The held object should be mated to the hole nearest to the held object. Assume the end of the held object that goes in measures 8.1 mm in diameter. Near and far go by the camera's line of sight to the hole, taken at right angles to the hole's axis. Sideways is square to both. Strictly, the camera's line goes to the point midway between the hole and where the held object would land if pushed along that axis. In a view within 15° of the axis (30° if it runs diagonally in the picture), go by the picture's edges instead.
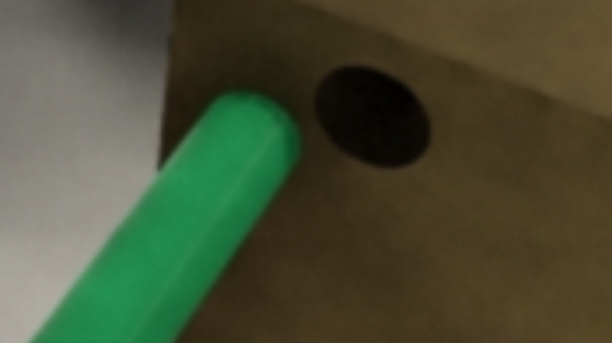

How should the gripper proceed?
Swing the held object's rear end 6° away from the camera, pivoting on its leading end. Shift the held object 6.9 mm right and 5.9 mm toward the camera. Then push it straight in.

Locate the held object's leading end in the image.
(252, 135)

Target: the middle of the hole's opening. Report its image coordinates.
(372, 118)

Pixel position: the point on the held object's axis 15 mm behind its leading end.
(182, 234)

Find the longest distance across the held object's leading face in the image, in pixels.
103

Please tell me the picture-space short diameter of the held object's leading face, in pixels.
77

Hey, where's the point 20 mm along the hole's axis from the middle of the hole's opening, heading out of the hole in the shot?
(274, 265)

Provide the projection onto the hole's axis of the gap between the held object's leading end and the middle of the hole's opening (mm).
3.4

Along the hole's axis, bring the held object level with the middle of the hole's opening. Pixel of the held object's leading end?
(269, 112)
